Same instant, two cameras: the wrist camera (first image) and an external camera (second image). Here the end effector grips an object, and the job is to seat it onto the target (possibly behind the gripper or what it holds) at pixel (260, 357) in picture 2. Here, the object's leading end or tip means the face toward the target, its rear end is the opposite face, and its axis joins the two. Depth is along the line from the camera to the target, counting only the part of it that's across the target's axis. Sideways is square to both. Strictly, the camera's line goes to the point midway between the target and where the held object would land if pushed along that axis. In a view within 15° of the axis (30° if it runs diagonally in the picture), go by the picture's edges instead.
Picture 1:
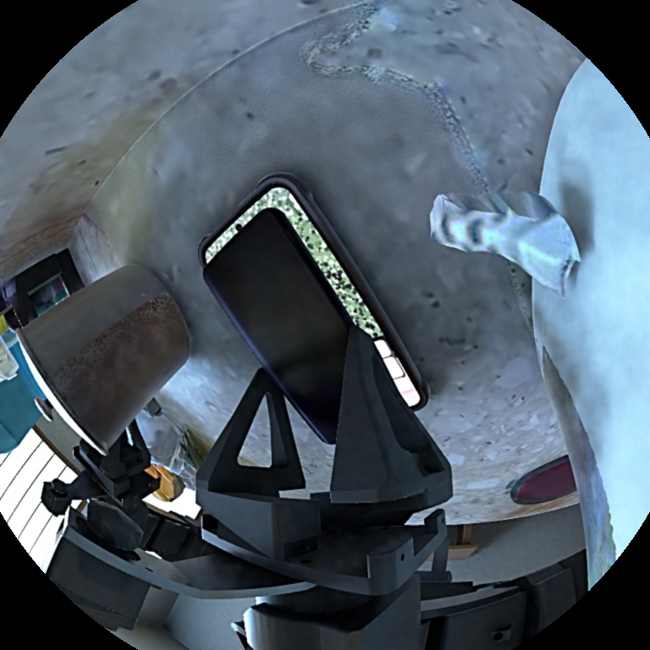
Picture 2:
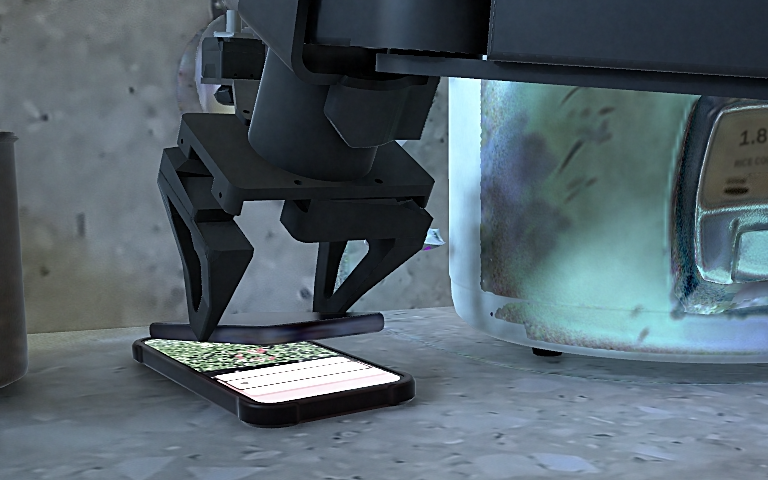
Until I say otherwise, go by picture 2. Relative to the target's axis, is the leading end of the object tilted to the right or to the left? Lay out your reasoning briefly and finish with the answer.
Leading end at x=258, y=335
10 mm back along its center line: x=257, y=315
If it were straight, that would be at x=258, y=315
The difference has a component of 0.9 px to the left
At about 2.02 px/mm, that's 0.9 / 2.02 = 0.4 mm
Its rear end leans asin(0.4 / 10) = 2° that way, so its leading end points to the right
Final answer: right

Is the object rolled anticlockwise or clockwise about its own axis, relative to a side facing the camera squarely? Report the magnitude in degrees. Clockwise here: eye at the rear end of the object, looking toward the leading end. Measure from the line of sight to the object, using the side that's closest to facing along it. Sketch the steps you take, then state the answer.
Across its leading end, its midline runs from x=199, y=342 to x=314, y=328
Square to the camera, that would run from x=193, y=341 to x=322, y=329
So it's rolled about 27° anticlockwise
Final answer: 27° anticlockwise

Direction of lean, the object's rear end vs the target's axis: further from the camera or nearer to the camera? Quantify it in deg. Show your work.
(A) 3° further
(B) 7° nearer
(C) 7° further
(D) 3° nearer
If it were straight, the object would be seen about 79° from end-on
It's seen about 86° from end-on
Its rear end leans 86 - 79 = 7° further from the camera, so its leading end points nearer to the camera
Final answer: C

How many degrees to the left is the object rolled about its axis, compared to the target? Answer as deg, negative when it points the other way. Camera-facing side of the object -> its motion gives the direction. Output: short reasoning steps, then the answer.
Across its leading end, its midline runs from x=199, y=342 to x=314, y=328
Matched to the target, that would run from x=198, y=342 to x=315, y=328
So it's rolled about 2° to the right
Final answer: -2

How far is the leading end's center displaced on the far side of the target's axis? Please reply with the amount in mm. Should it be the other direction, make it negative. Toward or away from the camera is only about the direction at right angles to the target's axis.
-0.4
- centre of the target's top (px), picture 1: x=314, y=332
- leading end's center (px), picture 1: x=307, y=344
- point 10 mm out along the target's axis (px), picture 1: x=308, y=342
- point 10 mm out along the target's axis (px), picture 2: x=259, y=337
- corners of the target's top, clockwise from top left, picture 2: x=124, y=340, x=261, y=323, x=426, y=377, x=259, y=406
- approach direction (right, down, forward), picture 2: [0.02, 0.99, 0.10]
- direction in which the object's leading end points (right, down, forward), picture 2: [0.08, 1.00, -0.02]
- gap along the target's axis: 11.3 mm
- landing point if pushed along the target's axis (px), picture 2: x=259, y=357
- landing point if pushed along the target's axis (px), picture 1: x=313, y=333

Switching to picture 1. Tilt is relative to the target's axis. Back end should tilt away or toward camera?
away

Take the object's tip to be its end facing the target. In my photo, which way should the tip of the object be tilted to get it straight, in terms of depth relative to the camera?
Toward the camera
